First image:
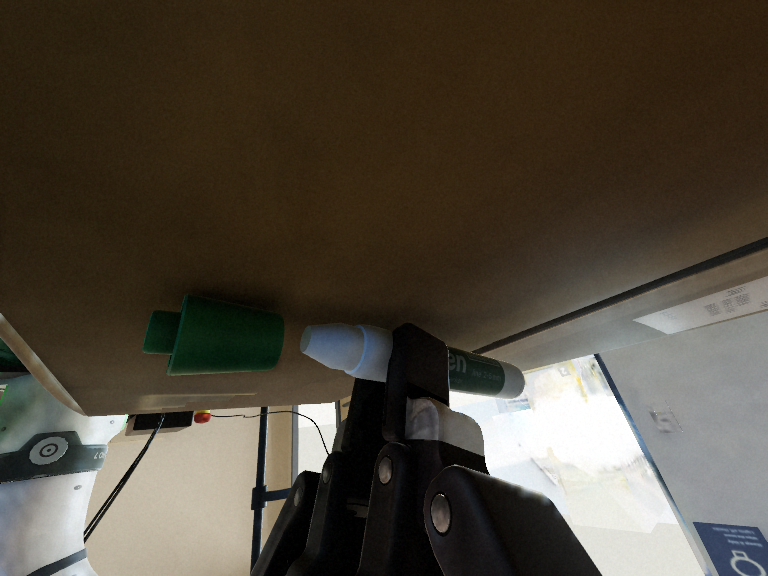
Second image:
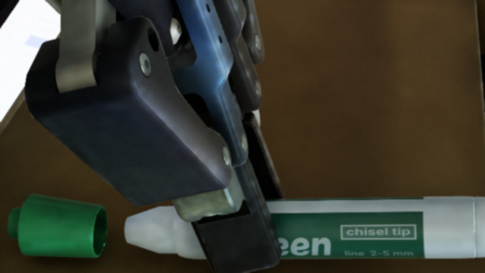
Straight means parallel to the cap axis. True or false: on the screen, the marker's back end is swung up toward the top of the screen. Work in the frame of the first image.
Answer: False
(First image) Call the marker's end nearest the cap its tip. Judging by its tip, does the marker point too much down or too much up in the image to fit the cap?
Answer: up
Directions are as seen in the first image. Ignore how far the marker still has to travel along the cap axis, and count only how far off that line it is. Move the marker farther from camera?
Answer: Yes
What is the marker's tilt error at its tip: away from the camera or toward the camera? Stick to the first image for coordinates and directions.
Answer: The tip is off by 3.1° away from the camera.
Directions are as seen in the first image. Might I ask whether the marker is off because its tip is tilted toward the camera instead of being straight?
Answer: No
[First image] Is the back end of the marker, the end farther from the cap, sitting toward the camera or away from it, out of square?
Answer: Toward the camera
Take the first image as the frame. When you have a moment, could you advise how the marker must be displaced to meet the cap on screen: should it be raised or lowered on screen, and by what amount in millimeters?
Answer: Lowered, 1 mm
